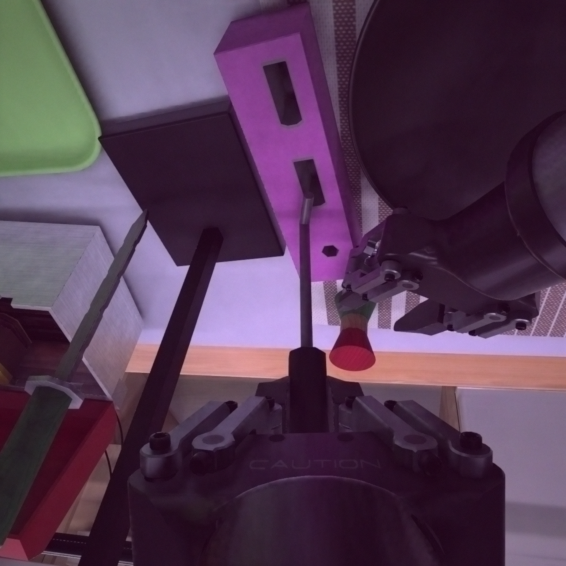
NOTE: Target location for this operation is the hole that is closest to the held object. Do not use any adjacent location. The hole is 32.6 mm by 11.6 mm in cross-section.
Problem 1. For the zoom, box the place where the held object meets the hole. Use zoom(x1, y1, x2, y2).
zoom(130, 90, 390, 350)
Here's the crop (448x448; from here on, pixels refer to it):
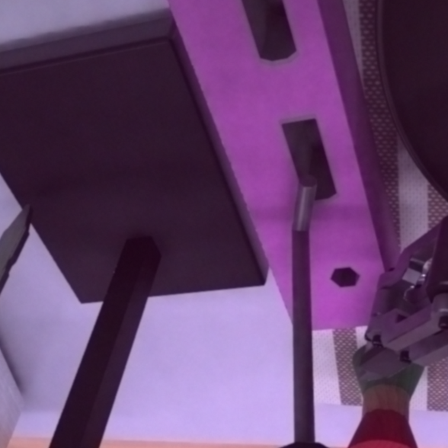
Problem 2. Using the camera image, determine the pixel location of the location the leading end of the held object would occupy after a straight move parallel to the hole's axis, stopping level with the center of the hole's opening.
[305, 191]
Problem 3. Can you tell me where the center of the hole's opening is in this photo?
[310, 161]
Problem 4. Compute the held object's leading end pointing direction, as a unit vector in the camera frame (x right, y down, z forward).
[0.01, -0.82, 0.57]
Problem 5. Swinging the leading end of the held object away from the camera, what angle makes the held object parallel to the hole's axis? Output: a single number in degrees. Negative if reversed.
5.6
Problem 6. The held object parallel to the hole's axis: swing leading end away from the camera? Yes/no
yes
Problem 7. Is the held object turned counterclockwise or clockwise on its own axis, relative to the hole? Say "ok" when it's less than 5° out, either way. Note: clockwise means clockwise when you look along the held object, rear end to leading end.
clockwise
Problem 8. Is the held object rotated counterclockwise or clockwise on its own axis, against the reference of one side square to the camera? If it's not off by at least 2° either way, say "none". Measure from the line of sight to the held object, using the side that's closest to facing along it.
clockwise
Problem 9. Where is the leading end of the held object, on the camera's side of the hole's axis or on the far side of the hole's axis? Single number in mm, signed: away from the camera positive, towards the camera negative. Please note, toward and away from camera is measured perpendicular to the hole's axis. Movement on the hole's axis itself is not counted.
13
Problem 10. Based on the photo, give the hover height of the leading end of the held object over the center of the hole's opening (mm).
6 mm
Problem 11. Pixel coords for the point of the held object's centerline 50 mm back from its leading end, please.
[306, 321]
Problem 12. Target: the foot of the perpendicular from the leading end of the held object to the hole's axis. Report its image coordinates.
[308, 172]
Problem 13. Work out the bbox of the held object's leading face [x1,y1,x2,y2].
[291, 173, 315, 229]
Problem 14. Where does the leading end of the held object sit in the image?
[303, 202]
